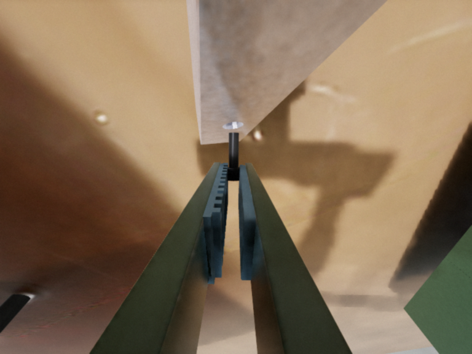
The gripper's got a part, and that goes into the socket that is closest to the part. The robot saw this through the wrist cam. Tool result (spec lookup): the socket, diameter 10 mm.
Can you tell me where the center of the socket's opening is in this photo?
(232, 125)

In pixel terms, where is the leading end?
(233, 133)

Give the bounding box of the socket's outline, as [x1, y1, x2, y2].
[222, 121, 243, 129]

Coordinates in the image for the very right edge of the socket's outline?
(243, 124)

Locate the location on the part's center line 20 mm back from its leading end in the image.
(233, 173)

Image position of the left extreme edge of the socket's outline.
(222, 127)

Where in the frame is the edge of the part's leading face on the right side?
(238, 133)

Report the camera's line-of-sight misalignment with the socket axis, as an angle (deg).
73°

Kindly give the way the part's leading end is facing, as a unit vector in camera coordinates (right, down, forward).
[0.00, -0.99, -0.16]

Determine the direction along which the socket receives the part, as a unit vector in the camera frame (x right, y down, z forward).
[-0.13, -0.99, -0.03]

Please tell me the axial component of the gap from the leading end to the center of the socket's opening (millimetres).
2.8 mm

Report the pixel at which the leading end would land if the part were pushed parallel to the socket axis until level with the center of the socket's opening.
(233, 127)

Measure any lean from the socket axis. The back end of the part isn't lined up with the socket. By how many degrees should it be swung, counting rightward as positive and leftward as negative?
+8°

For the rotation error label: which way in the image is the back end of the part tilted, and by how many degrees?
Left, 8°

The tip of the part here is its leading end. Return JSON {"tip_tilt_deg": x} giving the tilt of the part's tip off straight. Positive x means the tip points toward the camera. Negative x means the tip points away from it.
{"tip_tilt_deg": 8}
